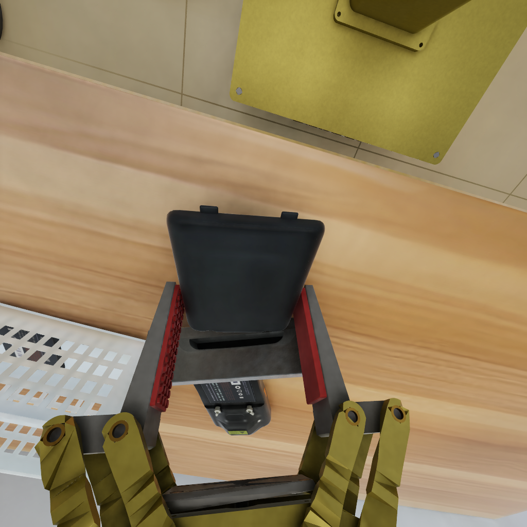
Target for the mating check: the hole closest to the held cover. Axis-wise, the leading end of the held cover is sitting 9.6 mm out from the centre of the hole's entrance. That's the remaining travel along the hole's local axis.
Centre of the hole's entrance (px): (235, 341)
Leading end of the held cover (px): (239, 328)
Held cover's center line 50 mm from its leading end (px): (243, 280)
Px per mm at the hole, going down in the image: 1.5
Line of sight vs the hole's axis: 18.7°
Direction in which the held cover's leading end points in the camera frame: [-0.12, 0.70, 0.71]
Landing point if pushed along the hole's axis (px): (242, 332)
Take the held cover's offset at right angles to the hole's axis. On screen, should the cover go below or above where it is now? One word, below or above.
below
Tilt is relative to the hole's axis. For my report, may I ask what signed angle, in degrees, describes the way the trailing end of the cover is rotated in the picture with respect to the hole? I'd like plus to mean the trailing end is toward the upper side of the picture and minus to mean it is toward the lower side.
+13.6°
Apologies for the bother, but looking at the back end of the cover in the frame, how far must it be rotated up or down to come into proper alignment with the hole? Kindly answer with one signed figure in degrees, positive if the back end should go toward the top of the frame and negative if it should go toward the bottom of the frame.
-13.6°
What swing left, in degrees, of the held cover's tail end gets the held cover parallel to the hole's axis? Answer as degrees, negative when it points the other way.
14.5
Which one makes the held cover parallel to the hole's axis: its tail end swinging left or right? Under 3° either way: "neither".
Left
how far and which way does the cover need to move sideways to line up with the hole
4.3 mm left
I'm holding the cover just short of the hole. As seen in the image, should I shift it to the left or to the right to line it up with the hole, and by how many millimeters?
To the left, 4.3 mm
